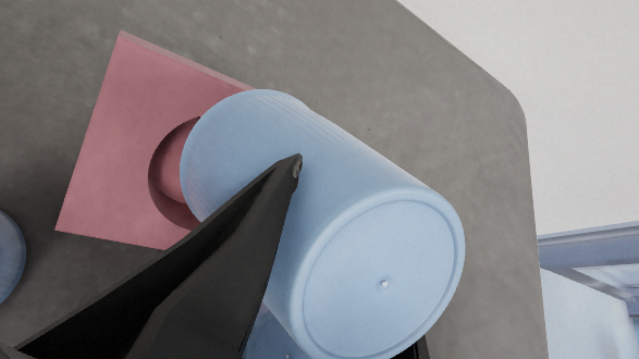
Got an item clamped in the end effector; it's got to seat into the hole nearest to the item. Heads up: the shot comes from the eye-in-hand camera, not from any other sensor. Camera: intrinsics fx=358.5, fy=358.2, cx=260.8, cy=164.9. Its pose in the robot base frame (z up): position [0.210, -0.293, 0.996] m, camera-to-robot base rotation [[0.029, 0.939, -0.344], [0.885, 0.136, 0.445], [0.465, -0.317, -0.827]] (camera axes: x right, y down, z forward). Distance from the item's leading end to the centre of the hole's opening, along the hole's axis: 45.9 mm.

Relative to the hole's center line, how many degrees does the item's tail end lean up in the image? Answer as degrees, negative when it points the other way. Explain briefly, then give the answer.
Leading end at (258, 167)
50 mm back along its center line: (296, 203)
If it were straight, that would be at (294, 214)
The difference has a component of 10.6 px up in the image
At about 2.06 px/mm, that's 10.6 / 2.06 = 5.1 mm
Its tail end leans asin(5.1 / 50) = 6° that way, so its leading end points down in the image
Final answer: 6

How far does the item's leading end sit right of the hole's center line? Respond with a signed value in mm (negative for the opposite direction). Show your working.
Leading end at (258, 167), hole at (215, 176)
Gap along the axis ≈ 45.9 mm
Pushed straight in, it lands at (236, 140)
Its miss has a component of 23.0 px right
Scale that way ≈ 1.49 px/mm
Offset = 23.0 / 1.49 = 15.4 mm
Final answer: 15.4

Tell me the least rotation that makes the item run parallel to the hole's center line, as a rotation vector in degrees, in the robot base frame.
[-1, 6, 1]

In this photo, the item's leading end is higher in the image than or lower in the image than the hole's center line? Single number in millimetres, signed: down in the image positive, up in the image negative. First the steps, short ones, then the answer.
Leading end at (258, 167), hole at (215, 176)
Gap along the axis ≈ 45.9 mm
Pushed straight in, it lands at (236, 140)
Its miss has a component of 33.6 px up in the image
Scale that way ≈ 1.39 px/mm
Offset = 33.6 / 1.39 = 24.2 mm
Final answer: -24.2

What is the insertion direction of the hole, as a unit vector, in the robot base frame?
[-0.67, 0.05, -0.74]

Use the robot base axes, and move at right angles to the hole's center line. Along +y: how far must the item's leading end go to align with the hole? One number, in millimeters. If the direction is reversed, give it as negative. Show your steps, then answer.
Move right ≈ -15.4 mm, along [-0.19, 0.95, 0.24]
Move down in the image ≈ 24.2 mm, along [0.72, 0.31, -0.63]
y: -15.4 × 0.95 + 24.2 × 0.31 = -7.1 mm
Final answer: -7.1

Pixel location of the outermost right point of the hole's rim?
(275, 168)

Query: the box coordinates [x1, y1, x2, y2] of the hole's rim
[147, 114, 275, 231]

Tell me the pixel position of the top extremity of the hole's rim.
(211, 114)

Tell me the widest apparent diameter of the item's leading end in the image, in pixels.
156 px

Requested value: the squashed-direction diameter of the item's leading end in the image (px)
140 px

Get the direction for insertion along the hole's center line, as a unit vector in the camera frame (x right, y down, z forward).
[-0.32, -0.39, 0.87]

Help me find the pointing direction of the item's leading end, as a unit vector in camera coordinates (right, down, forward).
[-0.33, -0.29, 0.90]

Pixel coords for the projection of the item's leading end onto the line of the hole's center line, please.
(232, 210)
